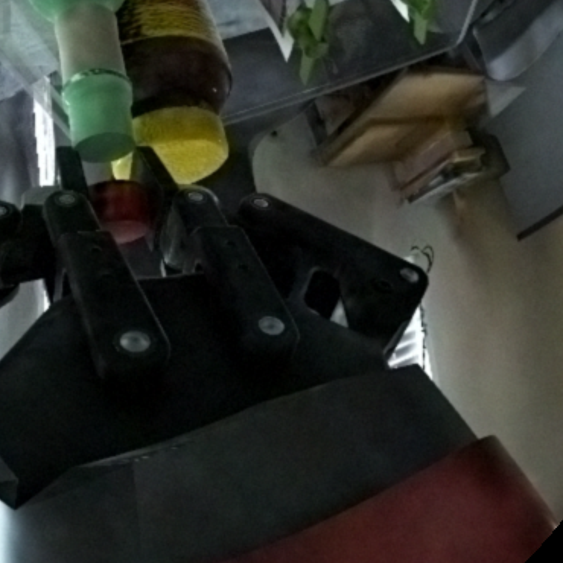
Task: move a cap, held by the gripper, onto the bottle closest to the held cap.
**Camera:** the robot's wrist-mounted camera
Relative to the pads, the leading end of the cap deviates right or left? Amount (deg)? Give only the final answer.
Left, 1°

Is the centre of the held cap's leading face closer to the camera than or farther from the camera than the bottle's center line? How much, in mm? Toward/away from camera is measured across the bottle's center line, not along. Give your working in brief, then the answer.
Leading end at [110, 196], bottle at [104, 148]
Gap along the axis ≈ 16.6 mm
Pushed straight on, it lands at [104, 151]
Its miss has a component of 2.9 px farther from the camera
Scale that way ≈ 1.35 px/mm
Offset = 2.9 / 1.35 = 2.1 mm
Answer: Farther, 2.1 mm

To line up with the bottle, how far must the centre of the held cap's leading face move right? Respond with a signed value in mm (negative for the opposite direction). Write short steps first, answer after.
Leading end at [110, 196], bottle at [104, 148]
Gap along the axis ≈ 16.6 mm
Pushed straight on, it lands at [104, 151]
Its miss has a component of 0.4 px left
Scale that way ≈ 2.92 px/mm
Offset = 0.4 / 2.92 = 0.1 mm
Answer: 0.1

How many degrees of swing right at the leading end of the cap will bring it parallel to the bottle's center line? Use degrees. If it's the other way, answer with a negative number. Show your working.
Leading end at [110, 196]
10 mm back along its center line: [113, 224]
If it were straight, that would be at [113, 224]
The difference has a component of 0.0 px right
At about 3.14 px/mm, that's 0.0 / 3.14 = 0.0 mm
Its back end leans asin(0.0 / 10) = 0° that way
Answer: 0
